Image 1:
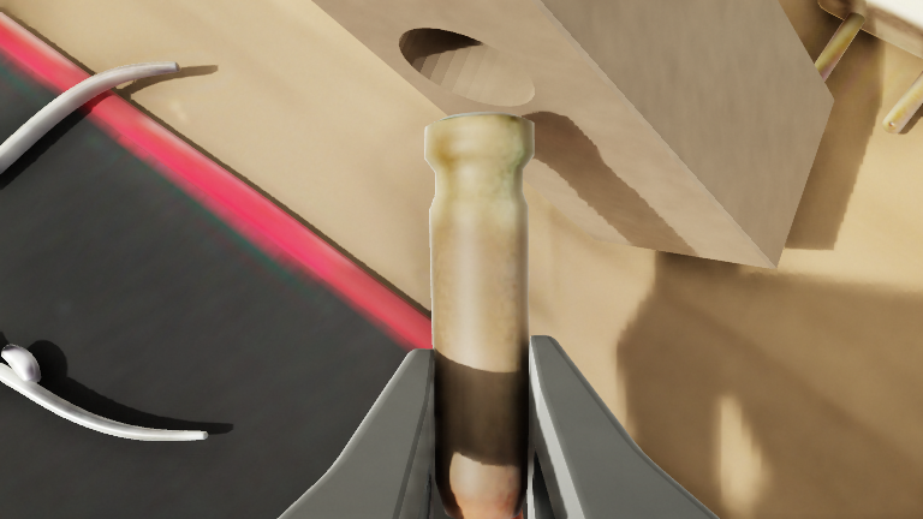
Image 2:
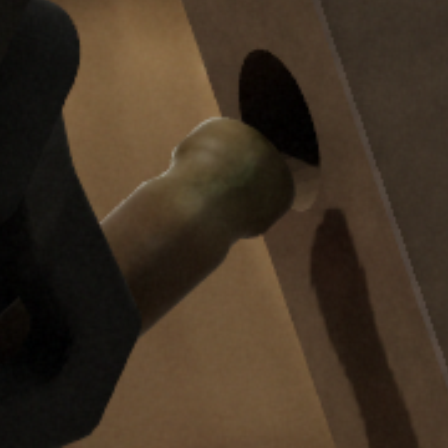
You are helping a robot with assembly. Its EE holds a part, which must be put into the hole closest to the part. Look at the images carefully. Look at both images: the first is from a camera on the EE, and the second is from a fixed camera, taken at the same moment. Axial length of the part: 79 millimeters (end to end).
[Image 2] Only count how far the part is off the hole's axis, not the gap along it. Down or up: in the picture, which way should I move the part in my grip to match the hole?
up
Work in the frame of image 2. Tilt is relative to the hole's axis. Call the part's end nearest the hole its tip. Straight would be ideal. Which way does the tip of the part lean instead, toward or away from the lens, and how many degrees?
Away from the lens, 15°
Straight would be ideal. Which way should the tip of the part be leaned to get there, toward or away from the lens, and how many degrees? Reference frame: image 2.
Toward the lens, 15°
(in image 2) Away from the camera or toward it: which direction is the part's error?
Toward the camera.
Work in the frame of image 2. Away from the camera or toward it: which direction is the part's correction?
Away from the camera.
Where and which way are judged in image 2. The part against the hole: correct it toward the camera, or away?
away
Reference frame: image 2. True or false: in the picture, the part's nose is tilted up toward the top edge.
True
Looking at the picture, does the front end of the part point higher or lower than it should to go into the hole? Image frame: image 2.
higher
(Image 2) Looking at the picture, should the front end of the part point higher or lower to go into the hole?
lower
